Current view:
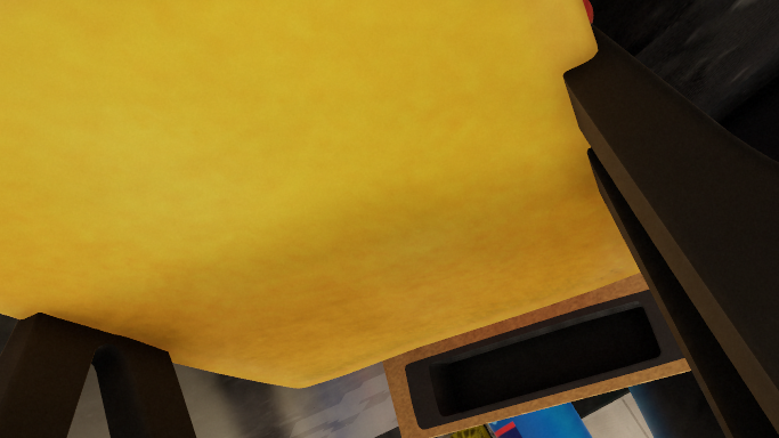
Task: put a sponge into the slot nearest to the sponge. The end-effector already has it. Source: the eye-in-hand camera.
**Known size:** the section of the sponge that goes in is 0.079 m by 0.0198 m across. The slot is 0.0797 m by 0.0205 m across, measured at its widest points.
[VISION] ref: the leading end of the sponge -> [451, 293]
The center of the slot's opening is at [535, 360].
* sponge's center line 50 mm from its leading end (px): [321, 199]
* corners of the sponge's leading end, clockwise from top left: [292, 311], [621, 179], [661, 269], [303, 391]
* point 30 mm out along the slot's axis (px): [515, 359]
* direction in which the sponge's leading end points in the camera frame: [0.48, 0.32, 0.82]
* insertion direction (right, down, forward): [0.44, 0.17, 0.88]
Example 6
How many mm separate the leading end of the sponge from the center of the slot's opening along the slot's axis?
Can't tell exactly from nearly end-on: probably 93 to 118 mm. A side view would settle it.
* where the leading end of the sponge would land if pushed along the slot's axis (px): [547, 324]
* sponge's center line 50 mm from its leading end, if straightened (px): [332, 255]
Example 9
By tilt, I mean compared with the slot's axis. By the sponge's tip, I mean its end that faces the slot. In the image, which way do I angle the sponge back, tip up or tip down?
Tip up
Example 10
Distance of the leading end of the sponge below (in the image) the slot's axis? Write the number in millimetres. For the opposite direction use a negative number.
-13
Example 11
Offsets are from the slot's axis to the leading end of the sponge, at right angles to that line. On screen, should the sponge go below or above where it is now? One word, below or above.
below
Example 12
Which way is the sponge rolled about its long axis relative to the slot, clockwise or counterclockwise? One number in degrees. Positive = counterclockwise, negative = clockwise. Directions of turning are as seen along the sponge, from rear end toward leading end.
1.2
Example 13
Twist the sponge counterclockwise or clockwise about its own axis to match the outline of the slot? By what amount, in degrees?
clockwise, 1.2°
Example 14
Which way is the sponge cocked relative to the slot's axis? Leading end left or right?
right
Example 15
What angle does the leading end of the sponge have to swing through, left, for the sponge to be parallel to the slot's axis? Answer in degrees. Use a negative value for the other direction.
2.5
